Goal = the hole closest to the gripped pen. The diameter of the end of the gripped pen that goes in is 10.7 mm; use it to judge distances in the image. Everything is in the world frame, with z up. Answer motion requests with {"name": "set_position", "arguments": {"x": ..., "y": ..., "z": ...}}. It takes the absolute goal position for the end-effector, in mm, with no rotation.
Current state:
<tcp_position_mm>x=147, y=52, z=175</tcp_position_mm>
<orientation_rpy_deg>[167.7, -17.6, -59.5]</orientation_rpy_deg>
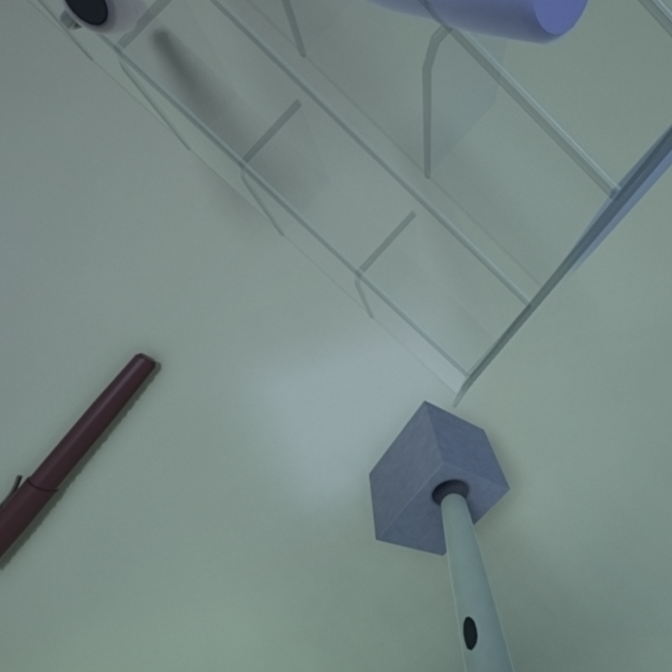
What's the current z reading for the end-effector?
175

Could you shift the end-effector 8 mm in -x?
{"name": "set_position", "arguments": {"x": 139, "y": 52, "z": 175}}

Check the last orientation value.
[167.7, -17.6, -59.5]
